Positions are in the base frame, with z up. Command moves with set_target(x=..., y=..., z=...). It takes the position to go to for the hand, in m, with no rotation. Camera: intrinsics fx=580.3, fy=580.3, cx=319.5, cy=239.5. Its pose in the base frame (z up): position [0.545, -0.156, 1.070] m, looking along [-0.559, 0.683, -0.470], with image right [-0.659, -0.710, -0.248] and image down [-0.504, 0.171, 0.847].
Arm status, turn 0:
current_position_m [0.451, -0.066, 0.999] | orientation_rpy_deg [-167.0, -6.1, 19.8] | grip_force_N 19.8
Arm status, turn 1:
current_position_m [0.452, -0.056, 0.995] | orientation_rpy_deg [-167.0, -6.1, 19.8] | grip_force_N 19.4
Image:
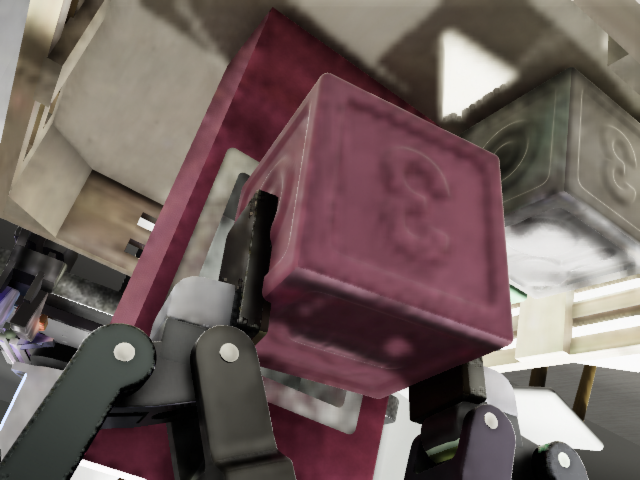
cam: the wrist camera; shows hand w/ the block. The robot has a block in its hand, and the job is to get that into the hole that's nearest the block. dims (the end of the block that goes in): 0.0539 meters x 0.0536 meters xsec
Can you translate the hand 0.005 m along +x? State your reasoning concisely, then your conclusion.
Now at [0.452, -0.056, 0.995]
Move by [0.005, 0.000, 0.000]
x: 0.452 + 0.005 = 0.457
y: -0.056 + 0.000 = -0.056
z: 0.995 + 0.000 = 0.995
=> set_target(x=0.457, y=-0.056, z=0.995)

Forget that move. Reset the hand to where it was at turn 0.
set_target(x=0.451, y=-0.066, z=0.999)

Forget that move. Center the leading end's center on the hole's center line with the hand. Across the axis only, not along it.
set_target(x=0.454, y=-0.055, z=0.993)

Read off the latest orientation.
[-167.0, -6.1, 19.8]
